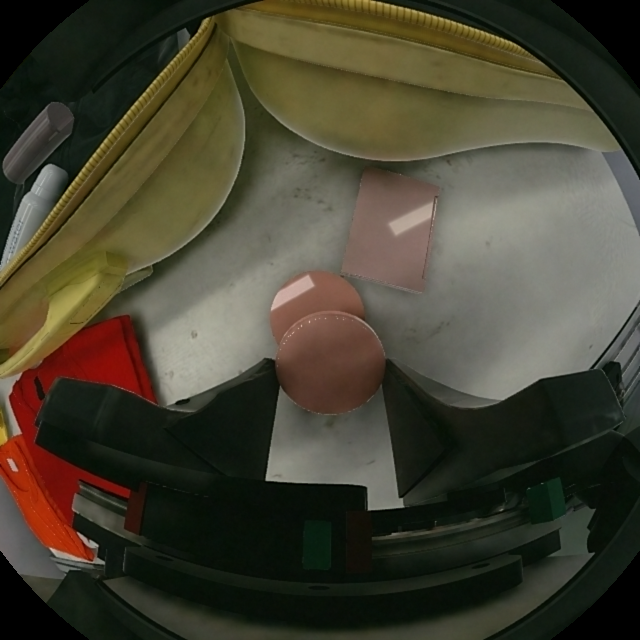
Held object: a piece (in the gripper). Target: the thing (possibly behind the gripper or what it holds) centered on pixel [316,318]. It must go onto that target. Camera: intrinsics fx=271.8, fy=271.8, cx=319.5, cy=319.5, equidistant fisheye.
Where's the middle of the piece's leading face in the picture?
(330, 362)
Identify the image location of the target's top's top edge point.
(316, 270)
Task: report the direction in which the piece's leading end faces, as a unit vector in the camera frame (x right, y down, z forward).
[0.02, -0.25, 0.97]
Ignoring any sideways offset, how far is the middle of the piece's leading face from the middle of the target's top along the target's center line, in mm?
Hard to tell from nearly end-on: roughly 4 to 21 mm. A side view would settle it.
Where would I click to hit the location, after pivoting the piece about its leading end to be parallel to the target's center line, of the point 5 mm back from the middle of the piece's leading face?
(330, 364)
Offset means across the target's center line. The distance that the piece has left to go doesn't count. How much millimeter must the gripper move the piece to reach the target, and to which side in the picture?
7.9 mm to the left
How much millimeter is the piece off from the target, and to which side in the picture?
7.9 mm to the right
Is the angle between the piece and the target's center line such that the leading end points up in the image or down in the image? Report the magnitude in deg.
13° up
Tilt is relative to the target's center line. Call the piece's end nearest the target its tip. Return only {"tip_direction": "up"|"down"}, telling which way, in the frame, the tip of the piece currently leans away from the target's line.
{"tip_direction": "up"}
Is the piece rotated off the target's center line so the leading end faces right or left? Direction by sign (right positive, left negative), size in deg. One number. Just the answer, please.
-1
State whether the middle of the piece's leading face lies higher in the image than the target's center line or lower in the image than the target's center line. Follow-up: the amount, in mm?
23.4 mm lower
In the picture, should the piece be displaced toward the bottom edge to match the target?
No
